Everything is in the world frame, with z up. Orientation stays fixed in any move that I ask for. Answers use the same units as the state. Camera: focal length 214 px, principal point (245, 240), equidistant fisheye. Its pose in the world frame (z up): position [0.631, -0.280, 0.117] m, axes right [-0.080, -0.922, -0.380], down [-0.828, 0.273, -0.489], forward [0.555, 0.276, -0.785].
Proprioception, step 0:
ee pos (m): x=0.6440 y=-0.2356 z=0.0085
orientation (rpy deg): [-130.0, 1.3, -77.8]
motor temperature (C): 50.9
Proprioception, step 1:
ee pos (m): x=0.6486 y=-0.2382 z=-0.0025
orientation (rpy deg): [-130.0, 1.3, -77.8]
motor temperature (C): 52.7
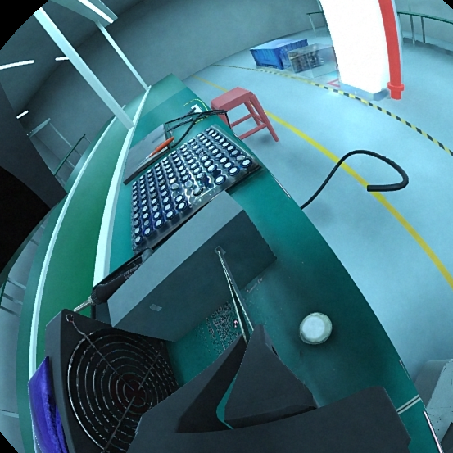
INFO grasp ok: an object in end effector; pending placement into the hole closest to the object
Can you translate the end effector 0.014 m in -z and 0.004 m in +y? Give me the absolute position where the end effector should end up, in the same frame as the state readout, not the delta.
x=0.6486 y=-0.2342 z=-0.0165
